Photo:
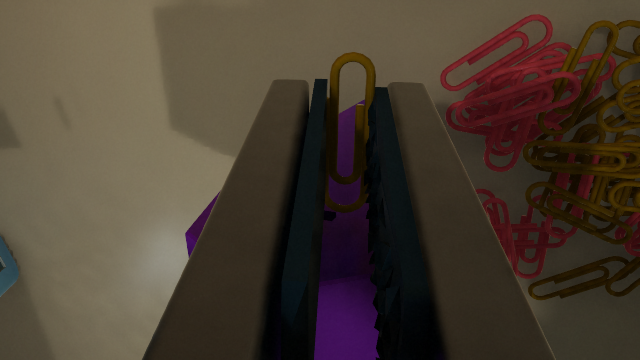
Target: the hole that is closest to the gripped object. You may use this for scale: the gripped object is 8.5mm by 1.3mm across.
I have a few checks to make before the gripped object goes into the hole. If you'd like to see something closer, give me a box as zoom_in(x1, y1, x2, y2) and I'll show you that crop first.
zoom_in(200, 70, 450, 320)
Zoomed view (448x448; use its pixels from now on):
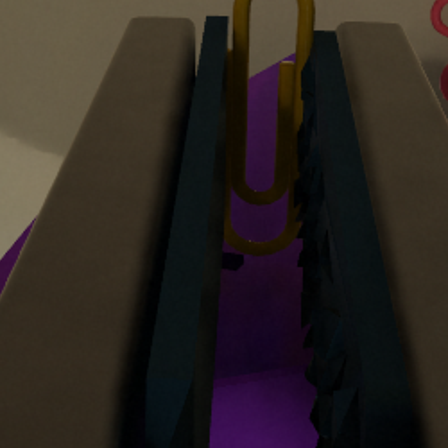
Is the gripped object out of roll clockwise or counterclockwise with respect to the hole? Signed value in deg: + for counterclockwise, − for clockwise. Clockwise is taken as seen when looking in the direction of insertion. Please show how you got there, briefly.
Across its leading end, its midline runs from (225, 254) to (289, 257)
Matched to the hole, that would run from (226, 250) to (288, 260)
So it's rolled about 11° counterclockwise
=> 11
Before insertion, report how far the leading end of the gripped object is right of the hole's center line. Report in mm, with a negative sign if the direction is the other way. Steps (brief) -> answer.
Leading end at (257, 255), hole at (196, 256)
Gap along the axis ≈ 1.9 mm
Pushed straight in, it lands at (256, 271)
Its miss has a component of 60.9 px right
Scale that way ≈ 9.82 px/mm
Offset = 60.9 / 9.82 = 6.2 mm
=> 6.2
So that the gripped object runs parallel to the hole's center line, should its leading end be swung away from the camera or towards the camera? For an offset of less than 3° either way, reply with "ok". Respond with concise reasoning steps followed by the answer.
If it were straight, the gripped object would be seen about 56° from end-on
It's seen about 55° from end-on
Its rear end leans 56 - 55 = 1° towards the camera, so its leading end points away from the camera
=> ok
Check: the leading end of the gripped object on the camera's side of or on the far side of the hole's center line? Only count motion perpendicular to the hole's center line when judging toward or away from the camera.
camera's side
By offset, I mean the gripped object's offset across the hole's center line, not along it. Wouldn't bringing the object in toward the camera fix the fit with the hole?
No
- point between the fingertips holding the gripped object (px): (262, 120)
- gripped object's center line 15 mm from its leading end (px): (261, 121)
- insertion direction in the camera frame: [0.00, 0.86, 0.50]
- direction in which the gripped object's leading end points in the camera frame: [-0.01, 0.85, 0.52]
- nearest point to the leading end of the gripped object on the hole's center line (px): (195, 240)
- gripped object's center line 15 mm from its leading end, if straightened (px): (260, 119)
